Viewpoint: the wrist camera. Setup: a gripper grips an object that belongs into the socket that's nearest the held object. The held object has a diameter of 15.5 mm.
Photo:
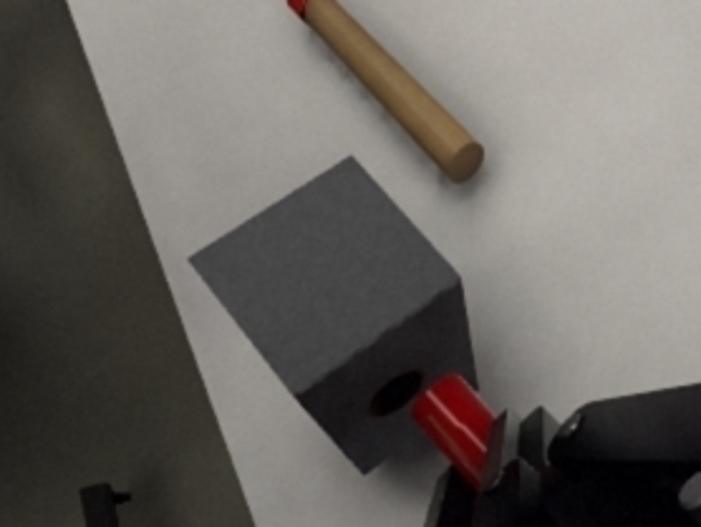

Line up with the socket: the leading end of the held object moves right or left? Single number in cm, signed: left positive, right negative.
0.74
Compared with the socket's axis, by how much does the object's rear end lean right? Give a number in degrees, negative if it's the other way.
1
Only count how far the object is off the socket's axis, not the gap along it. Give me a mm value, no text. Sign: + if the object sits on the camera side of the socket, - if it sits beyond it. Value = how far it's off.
2.6
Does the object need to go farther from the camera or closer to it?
Farther from the camera, by 2.6 mm.
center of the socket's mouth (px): [396, 394]
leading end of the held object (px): [435, 395]
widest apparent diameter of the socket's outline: 64 px
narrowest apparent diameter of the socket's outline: 27 px
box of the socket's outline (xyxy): [369, 371, 422, 416]
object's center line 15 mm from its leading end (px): [474, 441]
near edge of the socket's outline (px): [386, 383]
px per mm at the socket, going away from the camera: 1.7
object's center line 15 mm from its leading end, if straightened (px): [473, 440]
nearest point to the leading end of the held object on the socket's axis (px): [415, 417]
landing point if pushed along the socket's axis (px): [416, 372]
